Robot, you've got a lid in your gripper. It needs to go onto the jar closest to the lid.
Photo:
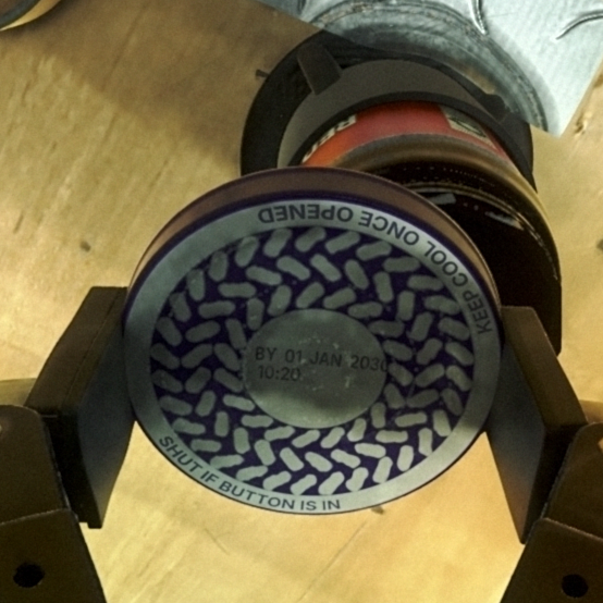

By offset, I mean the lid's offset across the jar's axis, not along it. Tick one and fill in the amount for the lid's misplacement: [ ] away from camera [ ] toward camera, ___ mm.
Toward camera, 14.5 mm
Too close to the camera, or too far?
Too close.
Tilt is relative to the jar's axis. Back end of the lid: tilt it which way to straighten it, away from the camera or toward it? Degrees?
Toward the camera, 5°
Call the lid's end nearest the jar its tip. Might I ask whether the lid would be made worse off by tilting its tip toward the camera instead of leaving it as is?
Yes
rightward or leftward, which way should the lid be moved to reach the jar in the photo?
rightward
